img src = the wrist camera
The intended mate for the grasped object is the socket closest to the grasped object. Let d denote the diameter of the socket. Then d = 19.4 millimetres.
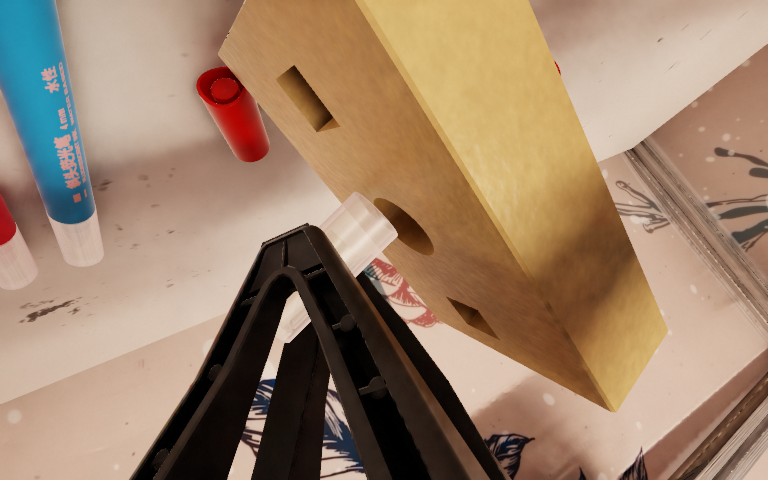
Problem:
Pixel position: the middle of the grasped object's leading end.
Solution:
(376, 213)

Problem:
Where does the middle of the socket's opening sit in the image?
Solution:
(402, 227)

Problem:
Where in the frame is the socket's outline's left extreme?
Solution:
(374, 199)

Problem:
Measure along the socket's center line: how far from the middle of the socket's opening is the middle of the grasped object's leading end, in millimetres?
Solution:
2 mm

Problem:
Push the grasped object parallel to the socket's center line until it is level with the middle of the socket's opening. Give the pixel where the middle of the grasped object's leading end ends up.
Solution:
(380, 209)

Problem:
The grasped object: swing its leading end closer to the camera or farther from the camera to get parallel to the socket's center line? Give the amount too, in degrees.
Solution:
Farther, 9°

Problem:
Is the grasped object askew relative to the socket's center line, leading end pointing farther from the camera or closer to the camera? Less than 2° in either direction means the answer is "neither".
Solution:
Closer

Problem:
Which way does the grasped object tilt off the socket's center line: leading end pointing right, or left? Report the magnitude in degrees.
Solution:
Right, 1°
